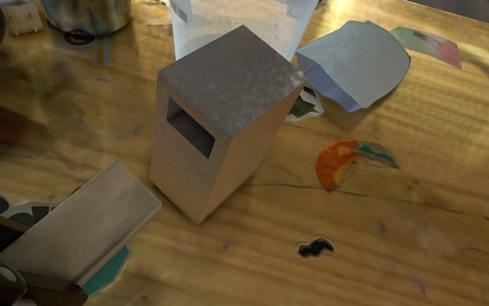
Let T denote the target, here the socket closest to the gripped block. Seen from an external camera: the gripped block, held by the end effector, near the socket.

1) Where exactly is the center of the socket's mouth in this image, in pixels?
[189, 129]
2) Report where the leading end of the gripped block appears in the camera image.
[140, 185]
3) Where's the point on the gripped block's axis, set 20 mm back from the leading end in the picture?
[99, 221]
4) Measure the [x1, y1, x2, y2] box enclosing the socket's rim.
[166, 96, 215, 159]
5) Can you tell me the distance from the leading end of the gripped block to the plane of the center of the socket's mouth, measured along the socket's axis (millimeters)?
25.7 mm
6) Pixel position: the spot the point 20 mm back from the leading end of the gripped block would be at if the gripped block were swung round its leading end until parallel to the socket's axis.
[97, 217]
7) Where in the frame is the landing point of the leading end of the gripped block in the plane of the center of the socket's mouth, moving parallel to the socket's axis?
[187, 150]
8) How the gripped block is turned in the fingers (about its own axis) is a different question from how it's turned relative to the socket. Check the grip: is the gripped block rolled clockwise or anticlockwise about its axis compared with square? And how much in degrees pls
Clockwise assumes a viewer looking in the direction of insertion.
Clockwise, 16°
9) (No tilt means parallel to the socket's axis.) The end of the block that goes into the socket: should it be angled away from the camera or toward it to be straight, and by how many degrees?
Away from the camera, 8°
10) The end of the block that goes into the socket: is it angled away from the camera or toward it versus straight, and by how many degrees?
Toward the camera, 8°
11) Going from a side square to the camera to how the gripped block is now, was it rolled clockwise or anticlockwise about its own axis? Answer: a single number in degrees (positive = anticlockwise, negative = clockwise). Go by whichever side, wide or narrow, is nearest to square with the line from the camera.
14
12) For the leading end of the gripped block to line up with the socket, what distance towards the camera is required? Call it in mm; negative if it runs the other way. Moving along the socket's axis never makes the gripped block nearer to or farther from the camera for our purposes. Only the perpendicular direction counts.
13.2
